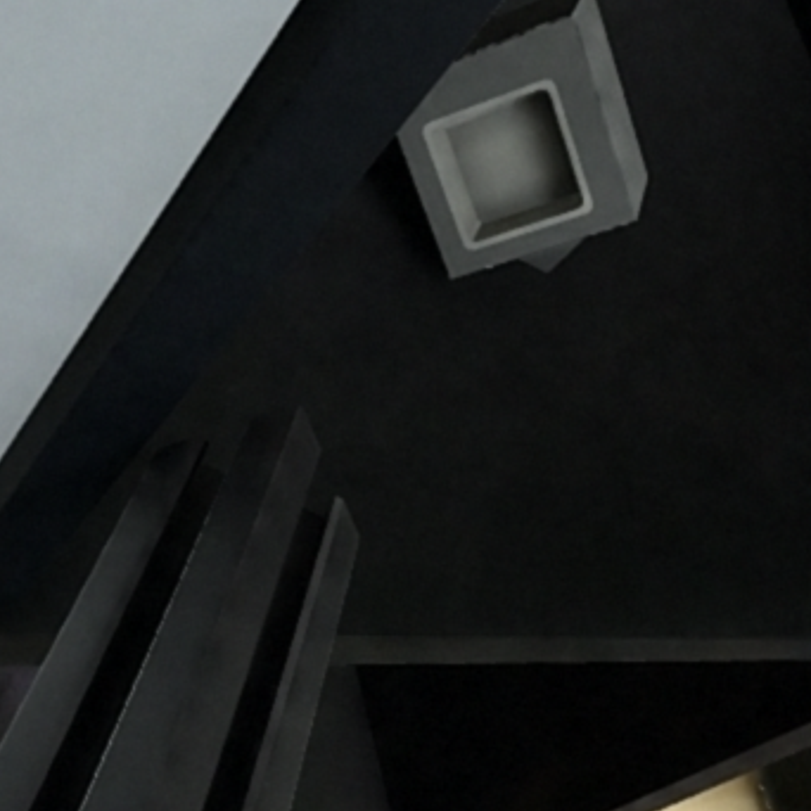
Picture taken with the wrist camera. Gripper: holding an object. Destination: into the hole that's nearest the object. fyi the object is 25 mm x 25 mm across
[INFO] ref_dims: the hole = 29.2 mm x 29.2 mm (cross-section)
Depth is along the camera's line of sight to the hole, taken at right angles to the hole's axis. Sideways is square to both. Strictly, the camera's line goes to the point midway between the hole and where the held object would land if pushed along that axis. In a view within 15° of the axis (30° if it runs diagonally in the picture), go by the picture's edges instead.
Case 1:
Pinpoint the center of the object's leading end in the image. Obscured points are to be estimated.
x=257, y=497

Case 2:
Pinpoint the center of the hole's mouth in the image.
x=507, y=168

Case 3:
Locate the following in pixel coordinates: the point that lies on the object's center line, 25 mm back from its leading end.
x=224, y=584

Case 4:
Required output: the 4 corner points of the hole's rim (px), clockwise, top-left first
x=429, y=130, x=547, y=86, x=585, y=206, x=470, y=244

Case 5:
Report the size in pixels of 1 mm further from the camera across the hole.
4.2

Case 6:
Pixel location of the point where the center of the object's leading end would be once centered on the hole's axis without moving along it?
x=334, y=529

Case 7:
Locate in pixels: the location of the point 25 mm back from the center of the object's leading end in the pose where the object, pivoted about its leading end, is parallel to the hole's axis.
x=205, y=588

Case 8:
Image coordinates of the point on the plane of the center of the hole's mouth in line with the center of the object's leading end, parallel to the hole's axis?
x=457, y=148

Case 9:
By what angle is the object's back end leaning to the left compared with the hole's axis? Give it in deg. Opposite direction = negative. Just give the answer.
-5

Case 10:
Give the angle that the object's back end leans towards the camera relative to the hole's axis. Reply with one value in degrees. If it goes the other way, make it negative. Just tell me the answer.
+5
